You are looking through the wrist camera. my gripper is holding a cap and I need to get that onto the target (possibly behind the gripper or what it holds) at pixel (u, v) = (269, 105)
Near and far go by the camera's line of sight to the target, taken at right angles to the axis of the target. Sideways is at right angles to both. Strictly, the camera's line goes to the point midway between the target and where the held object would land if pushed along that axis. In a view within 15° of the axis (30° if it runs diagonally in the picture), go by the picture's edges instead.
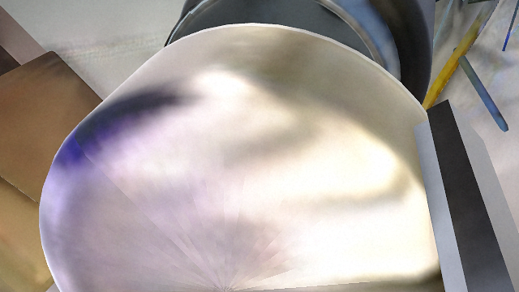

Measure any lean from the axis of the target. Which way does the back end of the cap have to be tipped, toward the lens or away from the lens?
Toward the lens
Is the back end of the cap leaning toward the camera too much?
No
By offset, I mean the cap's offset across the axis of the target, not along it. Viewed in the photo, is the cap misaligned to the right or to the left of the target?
Right
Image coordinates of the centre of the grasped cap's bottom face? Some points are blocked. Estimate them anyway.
x=270, y=192
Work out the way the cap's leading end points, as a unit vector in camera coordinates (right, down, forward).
[0.28, -0.51, 0.82]
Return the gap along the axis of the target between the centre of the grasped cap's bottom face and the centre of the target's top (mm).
34
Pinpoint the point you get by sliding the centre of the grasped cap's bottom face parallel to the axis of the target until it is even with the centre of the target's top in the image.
x=305, y=124
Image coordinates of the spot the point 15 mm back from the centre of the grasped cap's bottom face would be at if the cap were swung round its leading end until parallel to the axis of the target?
x=249, y=234
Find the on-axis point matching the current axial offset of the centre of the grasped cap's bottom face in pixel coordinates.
x=227, y=168
